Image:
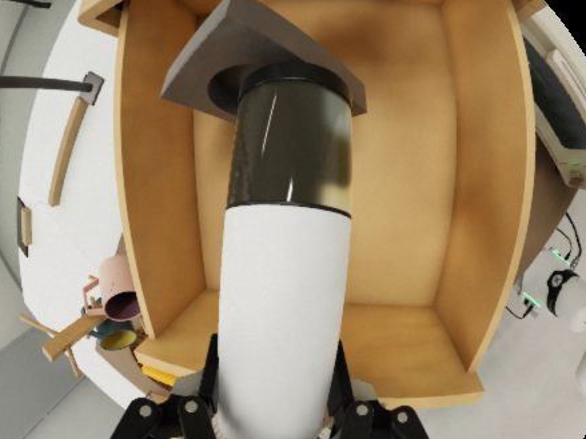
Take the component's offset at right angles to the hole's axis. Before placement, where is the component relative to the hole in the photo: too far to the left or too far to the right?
It's too far to the right.
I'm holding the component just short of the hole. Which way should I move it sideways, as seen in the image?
Left.
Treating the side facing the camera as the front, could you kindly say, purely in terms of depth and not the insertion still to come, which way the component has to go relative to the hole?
Toward the back
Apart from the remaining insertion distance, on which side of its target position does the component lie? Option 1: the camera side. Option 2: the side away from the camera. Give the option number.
1
